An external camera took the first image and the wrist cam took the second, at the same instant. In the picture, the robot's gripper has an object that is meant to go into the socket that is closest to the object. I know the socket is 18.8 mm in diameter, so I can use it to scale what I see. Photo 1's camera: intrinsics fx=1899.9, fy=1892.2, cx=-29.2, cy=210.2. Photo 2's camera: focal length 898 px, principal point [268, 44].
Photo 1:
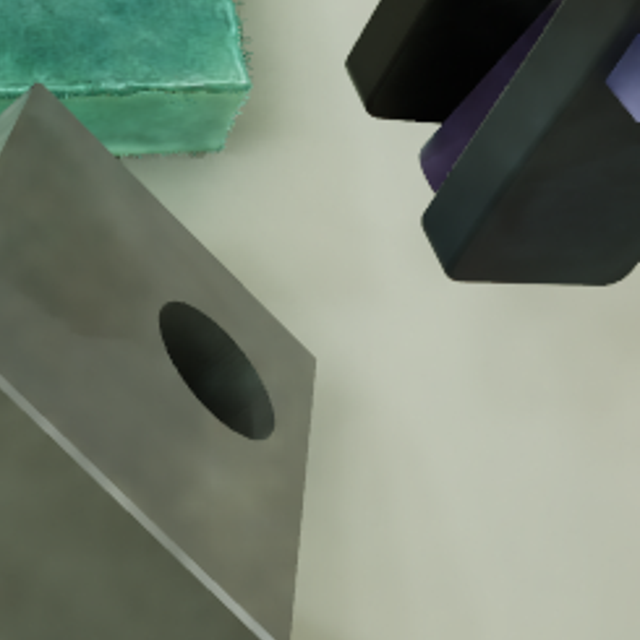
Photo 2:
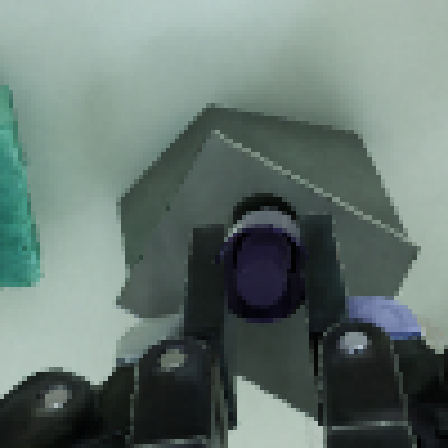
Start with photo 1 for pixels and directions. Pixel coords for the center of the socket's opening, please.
[217, 369]
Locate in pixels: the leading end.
[472, 201]
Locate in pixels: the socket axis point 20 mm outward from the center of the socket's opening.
[354, 265]
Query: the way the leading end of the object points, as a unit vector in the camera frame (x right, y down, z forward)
[-0.58, 0.65, 0.49]
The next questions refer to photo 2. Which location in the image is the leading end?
[267, 243]
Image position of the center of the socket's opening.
[263, 230]
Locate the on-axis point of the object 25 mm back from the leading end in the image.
[262, 278]
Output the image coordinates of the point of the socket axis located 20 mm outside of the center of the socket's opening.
[260, 240]
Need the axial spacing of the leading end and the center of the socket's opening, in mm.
34.5 mm
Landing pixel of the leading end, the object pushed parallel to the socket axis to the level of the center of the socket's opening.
[271, 227]
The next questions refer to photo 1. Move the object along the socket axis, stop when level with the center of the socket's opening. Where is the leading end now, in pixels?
[227, 386]
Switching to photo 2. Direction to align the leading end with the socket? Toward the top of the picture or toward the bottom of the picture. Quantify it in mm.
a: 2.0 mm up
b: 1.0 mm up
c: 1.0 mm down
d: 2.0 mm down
c
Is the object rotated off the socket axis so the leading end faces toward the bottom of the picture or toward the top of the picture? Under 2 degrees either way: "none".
Up
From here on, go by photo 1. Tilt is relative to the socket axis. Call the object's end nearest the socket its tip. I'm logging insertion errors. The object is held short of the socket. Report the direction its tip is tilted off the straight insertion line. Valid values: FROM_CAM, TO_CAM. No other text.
FROM_CAM
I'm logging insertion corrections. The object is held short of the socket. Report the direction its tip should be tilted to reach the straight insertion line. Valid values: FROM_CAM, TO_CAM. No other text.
TO_CAM
